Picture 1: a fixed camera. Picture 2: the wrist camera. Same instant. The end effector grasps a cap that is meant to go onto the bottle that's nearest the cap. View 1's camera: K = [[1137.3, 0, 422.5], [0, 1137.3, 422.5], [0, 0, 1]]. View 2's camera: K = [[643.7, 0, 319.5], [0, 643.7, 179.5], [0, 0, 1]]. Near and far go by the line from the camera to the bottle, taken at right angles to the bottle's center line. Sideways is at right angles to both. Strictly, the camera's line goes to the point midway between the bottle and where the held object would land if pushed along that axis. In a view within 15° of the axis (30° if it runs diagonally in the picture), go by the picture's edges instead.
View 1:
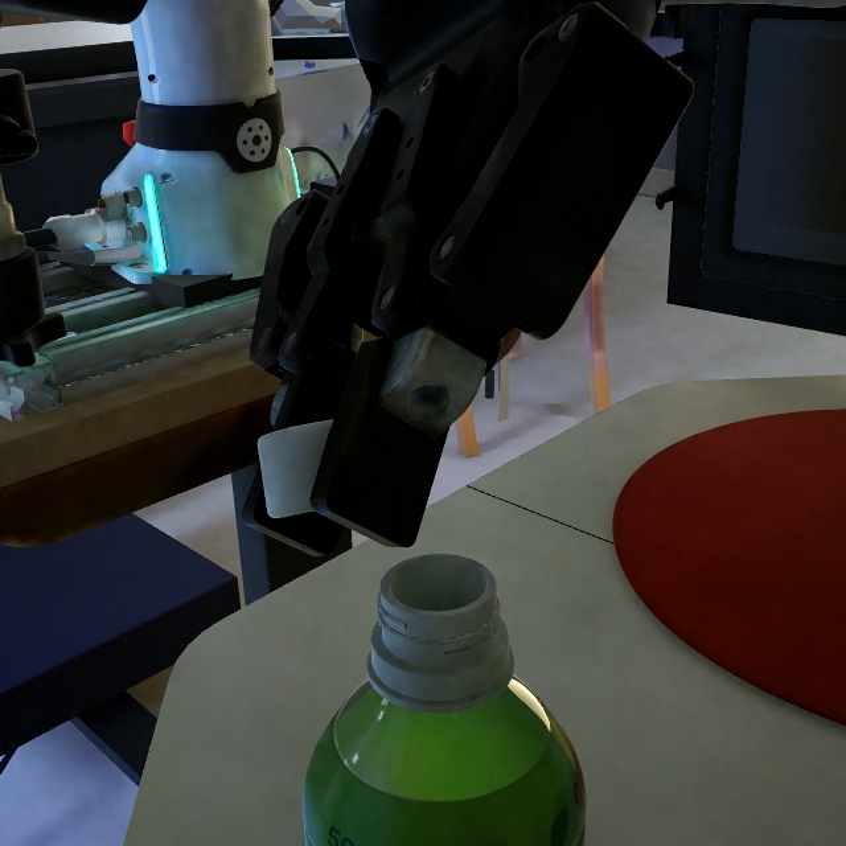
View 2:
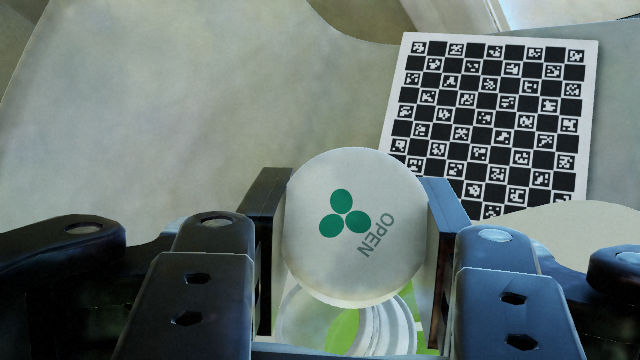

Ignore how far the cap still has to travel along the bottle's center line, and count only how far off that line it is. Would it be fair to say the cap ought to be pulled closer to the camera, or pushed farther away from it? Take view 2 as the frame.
pushed

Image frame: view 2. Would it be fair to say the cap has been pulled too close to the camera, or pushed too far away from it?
pulled

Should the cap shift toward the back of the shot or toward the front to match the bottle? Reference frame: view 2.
Toward the back

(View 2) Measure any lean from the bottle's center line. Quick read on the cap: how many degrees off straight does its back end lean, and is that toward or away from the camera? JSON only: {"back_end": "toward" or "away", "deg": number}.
{"back_end": "toward", "deg": 29.3}

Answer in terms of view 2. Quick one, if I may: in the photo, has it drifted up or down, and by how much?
Up, 19.8 mm

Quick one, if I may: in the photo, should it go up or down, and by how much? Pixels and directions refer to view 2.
Down, 19.8 mm
